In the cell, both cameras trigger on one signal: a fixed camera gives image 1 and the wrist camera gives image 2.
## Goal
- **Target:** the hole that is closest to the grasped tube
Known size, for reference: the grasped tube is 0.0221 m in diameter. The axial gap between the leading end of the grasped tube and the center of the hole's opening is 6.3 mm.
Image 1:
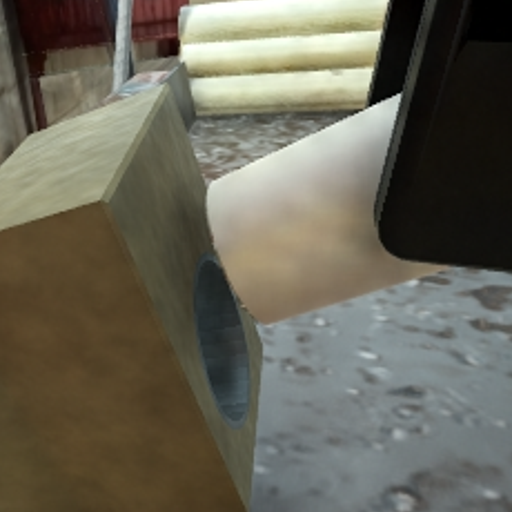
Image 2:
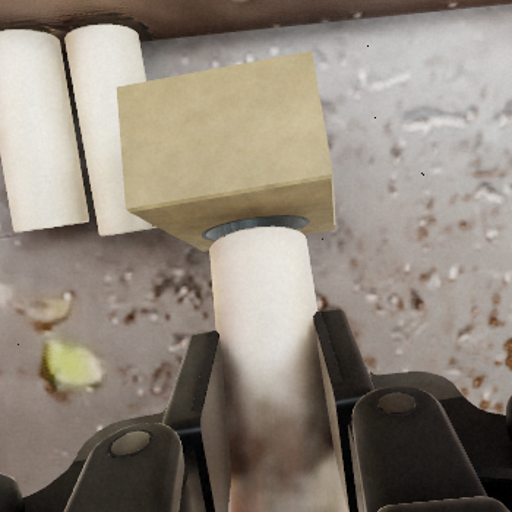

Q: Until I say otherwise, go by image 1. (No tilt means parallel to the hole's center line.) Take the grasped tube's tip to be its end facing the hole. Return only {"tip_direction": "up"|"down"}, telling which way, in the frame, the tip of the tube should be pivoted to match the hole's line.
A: {"tip_direction": "up"}
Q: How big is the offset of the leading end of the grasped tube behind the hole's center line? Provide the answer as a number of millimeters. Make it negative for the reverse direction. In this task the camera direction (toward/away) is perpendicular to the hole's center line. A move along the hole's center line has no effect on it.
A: -5.8
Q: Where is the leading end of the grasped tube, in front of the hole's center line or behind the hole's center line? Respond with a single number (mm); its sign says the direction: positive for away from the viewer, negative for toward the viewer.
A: -5.8
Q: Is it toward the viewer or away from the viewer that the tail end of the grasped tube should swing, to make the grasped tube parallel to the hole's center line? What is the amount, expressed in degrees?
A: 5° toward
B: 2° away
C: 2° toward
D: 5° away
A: D
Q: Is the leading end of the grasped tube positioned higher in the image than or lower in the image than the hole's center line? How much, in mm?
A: 12.3 mm higher
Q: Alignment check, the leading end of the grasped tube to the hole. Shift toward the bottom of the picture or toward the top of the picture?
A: down
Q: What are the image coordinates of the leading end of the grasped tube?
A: [240, 253]
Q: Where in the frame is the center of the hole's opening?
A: [224, 339]
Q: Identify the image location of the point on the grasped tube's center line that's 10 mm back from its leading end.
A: [309, 226]
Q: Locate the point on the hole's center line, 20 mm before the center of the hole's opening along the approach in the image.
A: [362, 317]
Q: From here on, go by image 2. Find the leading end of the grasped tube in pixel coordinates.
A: [258, 244]
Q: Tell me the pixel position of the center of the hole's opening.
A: [256, 229]
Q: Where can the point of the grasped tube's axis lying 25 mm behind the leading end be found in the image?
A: [271, 355]
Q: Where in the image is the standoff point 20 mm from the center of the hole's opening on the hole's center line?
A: [266, 307]
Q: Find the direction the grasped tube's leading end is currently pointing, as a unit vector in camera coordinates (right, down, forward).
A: [-0.14, -0.92, 0.37]
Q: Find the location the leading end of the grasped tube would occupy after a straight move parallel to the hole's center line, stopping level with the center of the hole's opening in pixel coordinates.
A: [254, 217]
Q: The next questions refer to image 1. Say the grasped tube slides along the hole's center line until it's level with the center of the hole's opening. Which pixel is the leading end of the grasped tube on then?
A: [198, 262]
